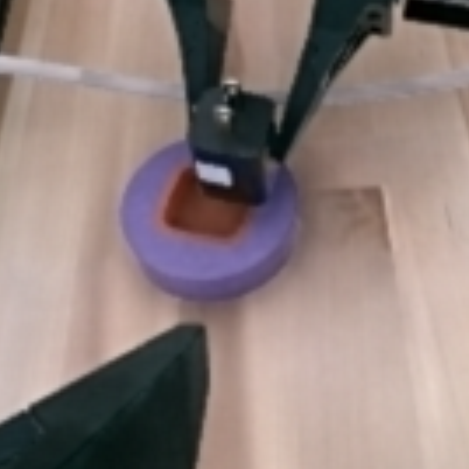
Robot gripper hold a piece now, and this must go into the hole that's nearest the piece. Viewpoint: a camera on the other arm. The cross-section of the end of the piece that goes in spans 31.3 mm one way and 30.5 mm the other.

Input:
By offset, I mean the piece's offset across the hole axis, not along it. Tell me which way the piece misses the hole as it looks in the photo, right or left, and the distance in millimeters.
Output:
Right, 15.3 millimeters

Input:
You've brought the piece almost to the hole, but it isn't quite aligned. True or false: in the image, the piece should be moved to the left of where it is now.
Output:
True

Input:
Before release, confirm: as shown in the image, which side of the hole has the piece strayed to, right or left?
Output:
Right

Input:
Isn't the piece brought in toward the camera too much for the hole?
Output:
No

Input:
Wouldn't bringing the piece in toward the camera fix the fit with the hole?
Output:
Yes

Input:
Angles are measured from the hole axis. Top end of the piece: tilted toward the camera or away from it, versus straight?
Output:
Toward

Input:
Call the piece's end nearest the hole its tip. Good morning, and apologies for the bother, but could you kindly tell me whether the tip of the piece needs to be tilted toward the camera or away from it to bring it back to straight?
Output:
Toward
